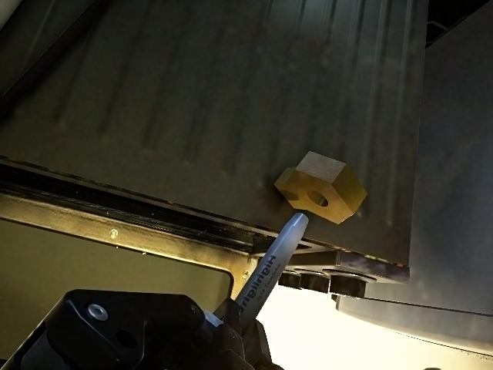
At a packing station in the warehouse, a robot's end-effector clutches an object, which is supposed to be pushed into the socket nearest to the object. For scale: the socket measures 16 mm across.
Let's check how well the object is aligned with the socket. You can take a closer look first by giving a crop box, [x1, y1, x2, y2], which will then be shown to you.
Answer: [230, 190, 340, 300]
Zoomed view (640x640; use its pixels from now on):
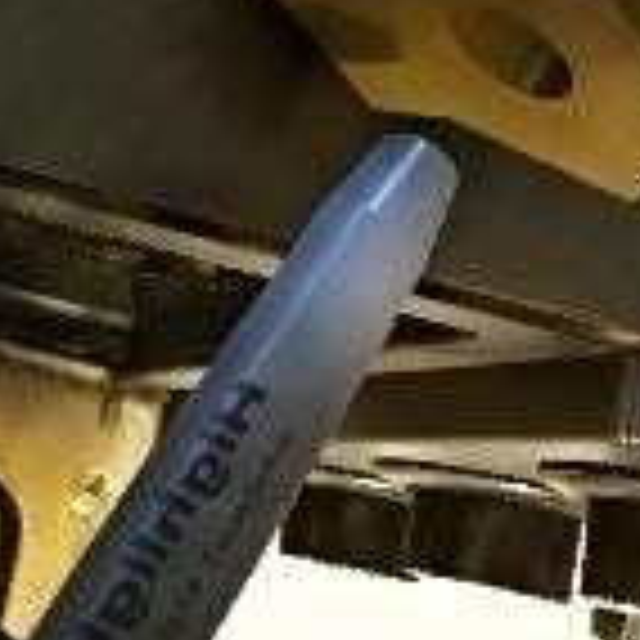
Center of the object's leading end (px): x=419, y=162
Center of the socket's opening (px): x=508, y=50
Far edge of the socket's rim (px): x=490, y=75
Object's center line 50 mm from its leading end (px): x=183, y=540
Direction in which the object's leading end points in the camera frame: [0.53, -0.66, 0.53]

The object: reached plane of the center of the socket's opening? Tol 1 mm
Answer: No
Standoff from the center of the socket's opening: 18 mm
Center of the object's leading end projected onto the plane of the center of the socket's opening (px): x=508, y=41

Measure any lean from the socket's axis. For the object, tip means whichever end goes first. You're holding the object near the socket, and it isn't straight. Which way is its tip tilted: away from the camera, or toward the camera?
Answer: away

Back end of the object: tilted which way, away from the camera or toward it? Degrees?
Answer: Toward the camera, 11°

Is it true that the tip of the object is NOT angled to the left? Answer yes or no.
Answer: no

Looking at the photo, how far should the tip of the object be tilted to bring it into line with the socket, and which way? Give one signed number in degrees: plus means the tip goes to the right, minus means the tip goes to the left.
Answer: 4°

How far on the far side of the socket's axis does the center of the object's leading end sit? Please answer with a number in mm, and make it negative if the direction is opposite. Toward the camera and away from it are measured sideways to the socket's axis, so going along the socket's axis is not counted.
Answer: -2
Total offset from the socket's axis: 2 mm
